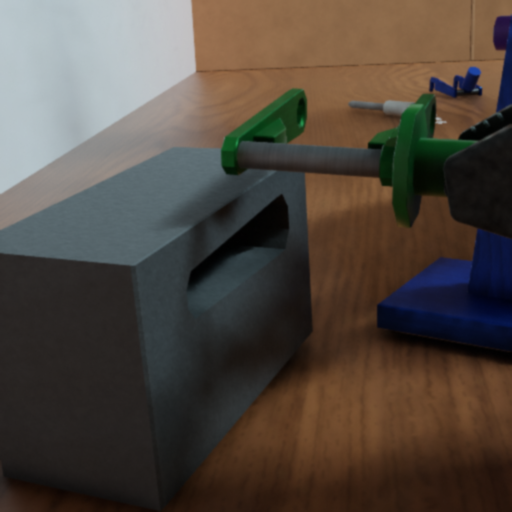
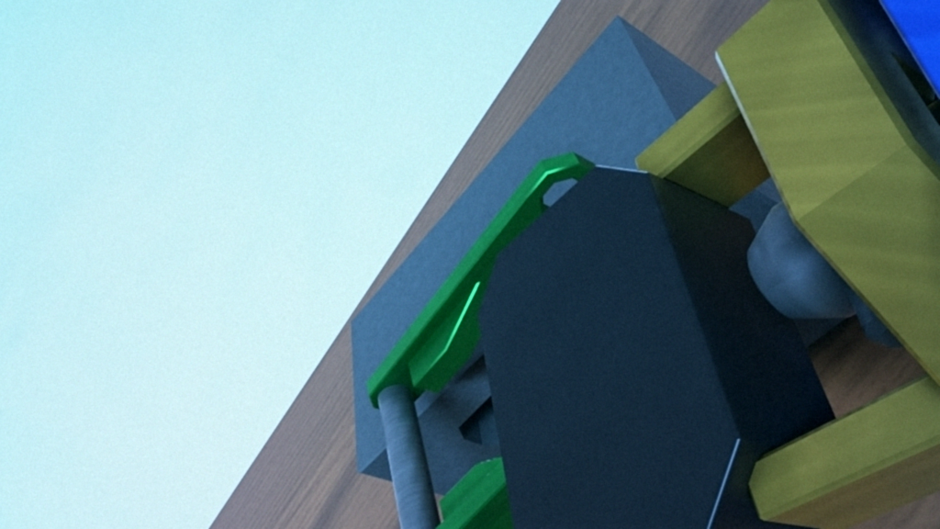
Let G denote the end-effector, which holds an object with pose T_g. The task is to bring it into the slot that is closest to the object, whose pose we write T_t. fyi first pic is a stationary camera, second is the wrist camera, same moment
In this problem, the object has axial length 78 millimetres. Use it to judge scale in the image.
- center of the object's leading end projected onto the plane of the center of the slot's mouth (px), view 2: (469, 272)
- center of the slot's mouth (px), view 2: (570, 356)
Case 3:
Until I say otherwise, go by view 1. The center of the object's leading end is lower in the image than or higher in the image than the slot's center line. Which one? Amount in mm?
36.3 mm higher
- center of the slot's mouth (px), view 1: (244, 253)
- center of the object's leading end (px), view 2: (472, 288)
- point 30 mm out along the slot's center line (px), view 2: (604, 474)
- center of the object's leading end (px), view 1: (262, 130)
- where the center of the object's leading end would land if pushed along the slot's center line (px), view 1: (249, 129)
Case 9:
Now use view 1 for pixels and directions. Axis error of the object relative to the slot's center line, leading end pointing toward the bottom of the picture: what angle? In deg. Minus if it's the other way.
-1
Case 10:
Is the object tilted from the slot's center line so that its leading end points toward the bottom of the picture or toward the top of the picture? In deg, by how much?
1° up
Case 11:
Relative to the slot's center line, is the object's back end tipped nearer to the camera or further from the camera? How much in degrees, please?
5° further
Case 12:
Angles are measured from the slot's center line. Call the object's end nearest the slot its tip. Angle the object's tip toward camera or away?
away
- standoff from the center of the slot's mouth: 4.2 mm
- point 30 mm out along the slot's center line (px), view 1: (340, 262)
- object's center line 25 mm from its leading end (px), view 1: (346, 134)
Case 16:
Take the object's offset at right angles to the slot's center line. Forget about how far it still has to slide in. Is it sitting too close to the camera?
Yes
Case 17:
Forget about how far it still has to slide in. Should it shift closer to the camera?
No
